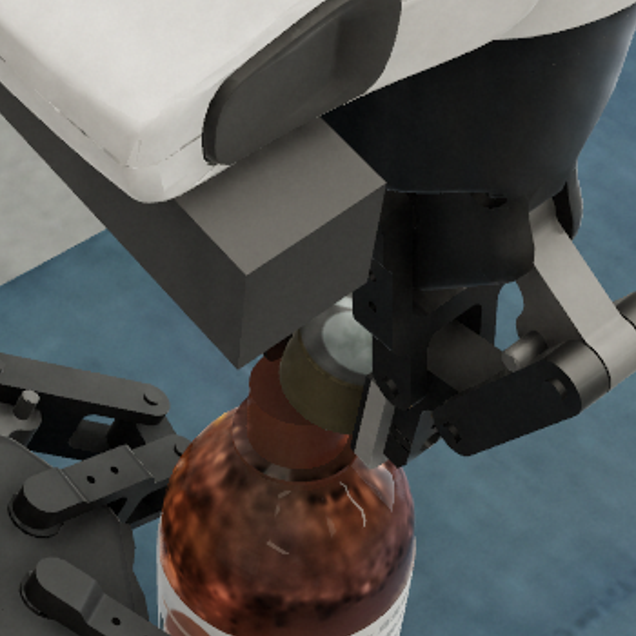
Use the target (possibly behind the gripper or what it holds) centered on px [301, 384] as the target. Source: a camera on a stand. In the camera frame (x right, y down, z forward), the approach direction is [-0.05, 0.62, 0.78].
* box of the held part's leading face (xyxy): [278, 330, 405, 435]
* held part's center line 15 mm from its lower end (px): [358, 342]
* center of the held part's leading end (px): [342, 381]
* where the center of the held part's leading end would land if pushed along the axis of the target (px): [341, 393]
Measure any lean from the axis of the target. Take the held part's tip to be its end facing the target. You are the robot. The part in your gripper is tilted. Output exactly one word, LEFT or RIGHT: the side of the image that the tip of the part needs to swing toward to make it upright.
RIGHT
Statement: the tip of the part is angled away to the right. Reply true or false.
false
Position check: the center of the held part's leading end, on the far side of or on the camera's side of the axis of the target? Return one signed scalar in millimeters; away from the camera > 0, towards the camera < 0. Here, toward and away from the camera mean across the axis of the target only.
-1.5
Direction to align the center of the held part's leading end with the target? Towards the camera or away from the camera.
away
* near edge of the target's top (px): [297, 425]
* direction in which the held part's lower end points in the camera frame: [-0.21, 0.56, 0.80]
